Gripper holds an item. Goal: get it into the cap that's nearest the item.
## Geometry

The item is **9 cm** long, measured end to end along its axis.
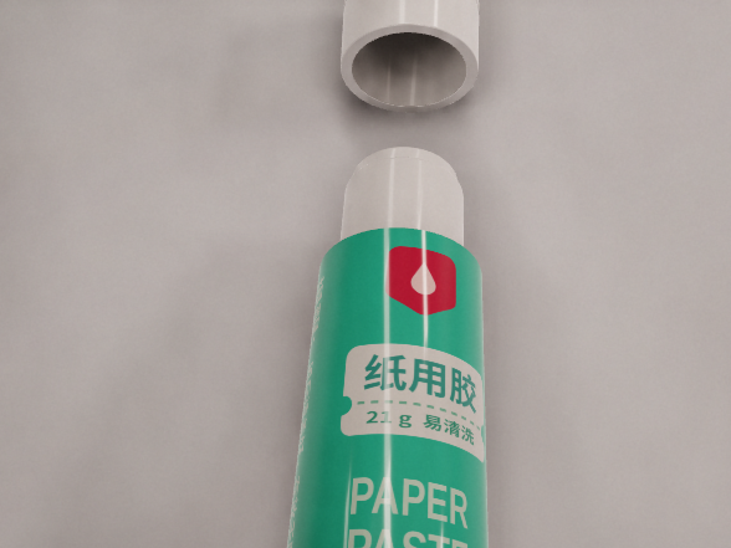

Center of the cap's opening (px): [409, 72]
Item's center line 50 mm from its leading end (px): [391, 469]
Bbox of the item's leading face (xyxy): [352, 146, 457, 217]
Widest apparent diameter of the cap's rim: 115 px
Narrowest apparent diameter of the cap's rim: 74 px
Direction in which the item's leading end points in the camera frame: [0.05, -0.83, 0.55]
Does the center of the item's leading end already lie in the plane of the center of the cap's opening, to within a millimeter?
No
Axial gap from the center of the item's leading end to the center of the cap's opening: 25.3 mm
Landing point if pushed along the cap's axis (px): [408, 60]
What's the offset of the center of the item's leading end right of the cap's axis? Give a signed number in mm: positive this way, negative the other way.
-0.1
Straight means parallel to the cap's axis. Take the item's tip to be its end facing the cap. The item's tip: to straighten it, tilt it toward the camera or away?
Toward, by 11°.
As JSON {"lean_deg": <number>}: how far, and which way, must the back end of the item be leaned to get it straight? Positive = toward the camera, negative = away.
{"lean_deg": -11}
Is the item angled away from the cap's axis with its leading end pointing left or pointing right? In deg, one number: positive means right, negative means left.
1
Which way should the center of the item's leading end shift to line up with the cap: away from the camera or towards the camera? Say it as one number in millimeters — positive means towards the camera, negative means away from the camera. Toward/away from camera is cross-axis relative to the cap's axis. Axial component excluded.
-3.2
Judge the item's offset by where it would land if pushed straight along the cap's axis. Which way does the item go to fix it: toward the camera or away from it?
Away from the camera, 3.2 mm.
